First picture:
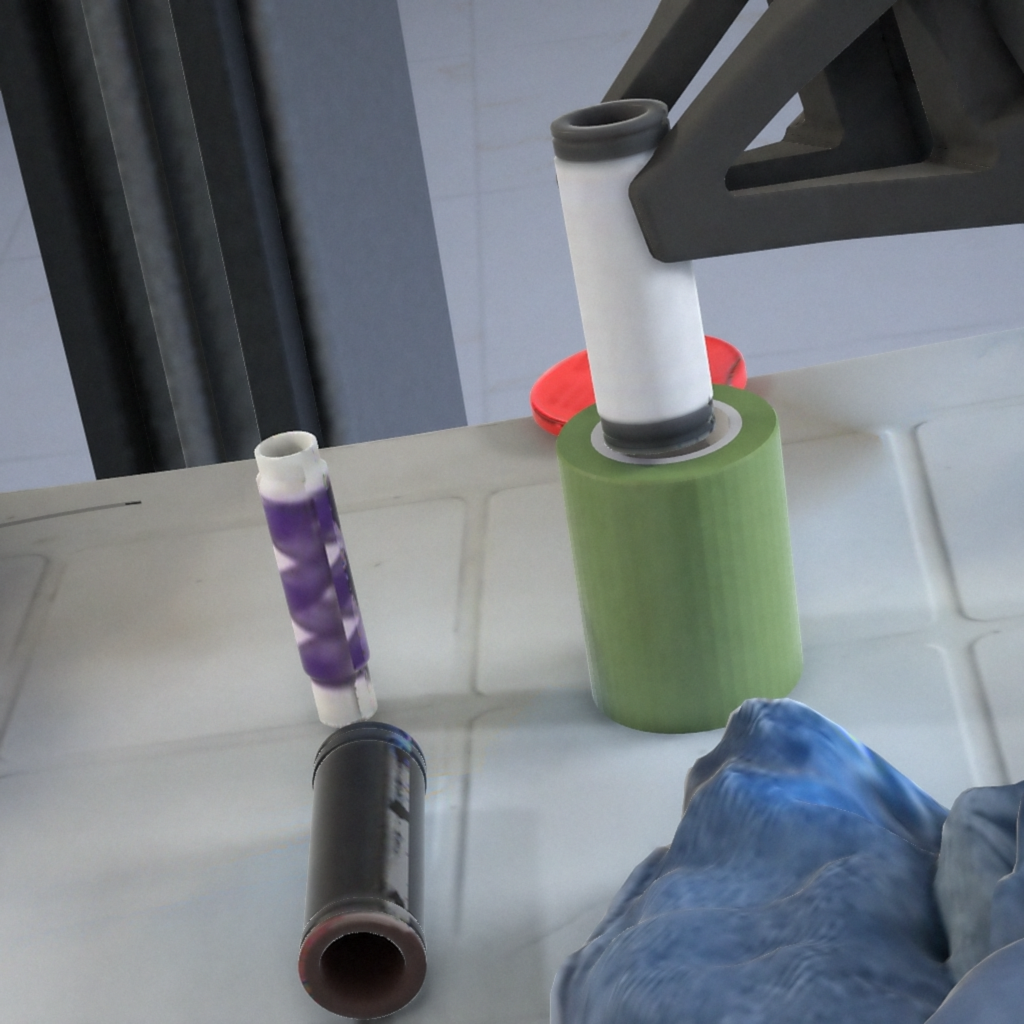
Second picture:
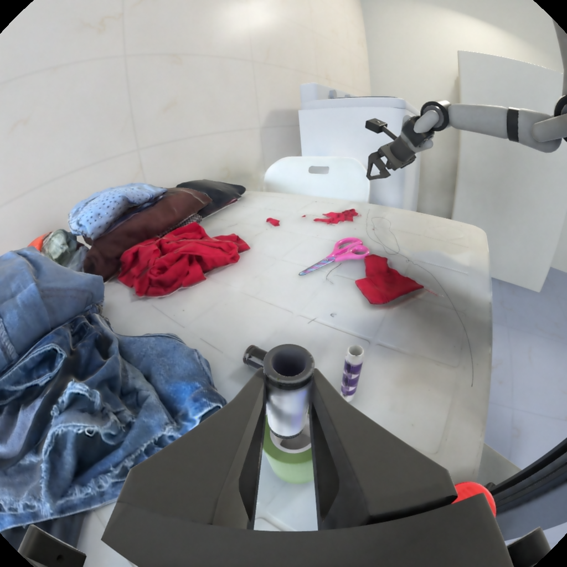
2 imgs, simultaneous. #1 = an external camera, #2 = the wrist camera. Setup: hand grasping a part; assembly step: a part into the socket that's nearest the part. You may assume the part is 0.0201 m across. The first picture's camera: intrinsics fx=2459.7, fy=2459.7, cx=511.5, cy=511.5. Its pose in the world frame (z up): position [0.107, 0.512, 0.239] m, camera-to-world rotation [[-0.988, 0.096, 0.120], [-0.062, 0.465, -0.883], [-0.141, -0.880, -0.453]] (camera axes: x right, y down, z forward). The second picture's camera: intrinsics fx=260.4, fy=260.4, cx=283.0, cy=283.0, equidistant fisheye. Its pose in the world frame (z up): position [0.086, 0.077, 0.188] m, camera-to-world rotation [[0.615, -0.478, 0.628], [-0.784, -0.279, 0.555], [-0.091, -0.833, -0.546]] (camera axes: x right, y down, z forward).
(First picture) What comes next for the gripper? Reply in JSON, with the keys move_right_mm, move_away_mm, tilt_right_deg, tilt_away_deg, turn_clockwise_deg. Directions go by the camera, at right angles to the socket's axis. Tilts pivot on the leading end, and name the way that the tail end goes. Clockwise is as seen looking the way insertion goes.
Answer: {"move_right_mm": 1.1, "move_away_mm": 5.5, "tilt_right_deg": 2, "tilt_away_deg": -5, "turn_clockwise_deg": 0}
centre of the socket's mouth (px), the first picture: (666, 429)
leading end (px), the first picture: (660, 433)
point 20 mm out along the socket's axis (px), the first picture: (653, 325)
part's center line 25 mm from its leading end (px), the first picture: (638, 297)
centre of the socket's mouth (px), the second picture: (294, 431)
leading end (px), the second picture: (286, 423)
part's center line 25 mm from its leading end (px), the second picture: (287, 402)
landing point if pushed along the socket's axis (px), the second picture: (287, 425)
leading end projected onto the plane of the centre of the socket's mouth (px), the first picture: (661, 443)

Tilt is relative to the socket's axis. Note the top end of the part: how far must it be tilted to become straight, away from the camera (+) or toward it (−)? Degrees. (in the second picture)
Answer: 2.1°

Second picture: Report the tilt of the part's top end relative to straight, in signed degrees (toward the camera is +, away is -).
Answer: +2.1°
